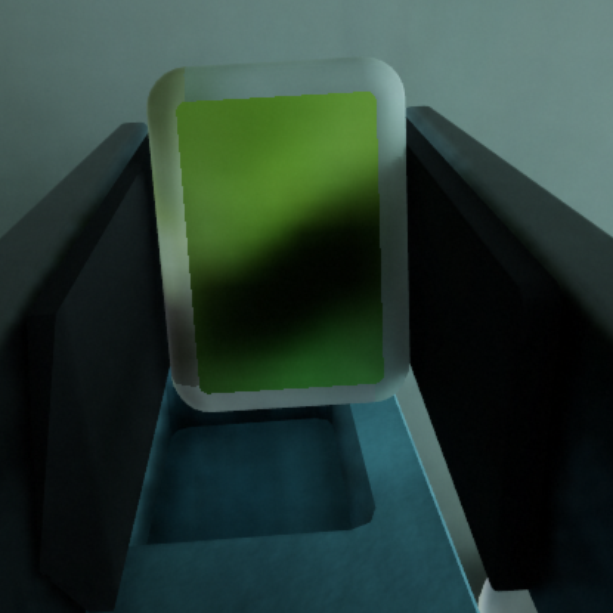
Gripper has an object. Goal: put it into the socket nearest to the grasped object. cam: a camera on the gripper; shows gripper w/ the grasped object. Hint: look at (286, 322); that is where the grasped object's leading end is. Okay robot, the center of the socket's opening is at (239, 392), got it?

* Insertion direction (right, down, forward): [0.06, 0.98, 0.21]
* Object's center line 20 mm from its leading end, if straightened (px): (279, 208)
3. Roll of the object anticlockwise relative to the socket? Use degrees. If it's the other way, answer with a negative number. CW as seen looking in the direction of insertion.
0
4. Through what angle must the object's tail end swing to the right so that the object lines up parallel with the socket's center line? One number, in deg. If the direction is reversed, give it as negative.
0
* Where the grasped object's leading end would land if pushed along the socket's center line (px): (290, 374)
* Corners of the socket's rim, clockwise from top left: (162, 319), (326, 308), (380, 527), (76, 549)
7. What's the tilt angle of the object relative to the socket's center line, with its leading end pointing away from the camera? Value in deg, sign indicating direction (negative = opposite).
-1
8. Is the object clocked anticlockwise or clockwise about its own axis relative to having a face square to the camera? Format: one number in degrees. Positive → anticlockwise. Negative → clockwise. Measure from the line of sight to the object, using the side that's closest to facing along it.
0
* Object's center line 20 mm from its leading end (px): (280, 207)
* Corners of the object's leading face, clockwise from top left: (218, 271), (346, 264), (403, 408), (183, 421)
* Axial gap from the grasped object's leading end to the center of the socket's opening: 10 mm
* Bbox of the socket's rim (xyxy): [76, 308, 380, 549]
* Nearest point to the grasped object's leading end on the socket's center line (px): (234, 337)
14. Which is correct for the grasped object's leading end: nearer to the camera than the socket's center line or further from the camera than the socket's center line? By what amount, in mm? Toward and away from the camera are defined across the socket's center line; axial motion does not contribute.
4 mm further
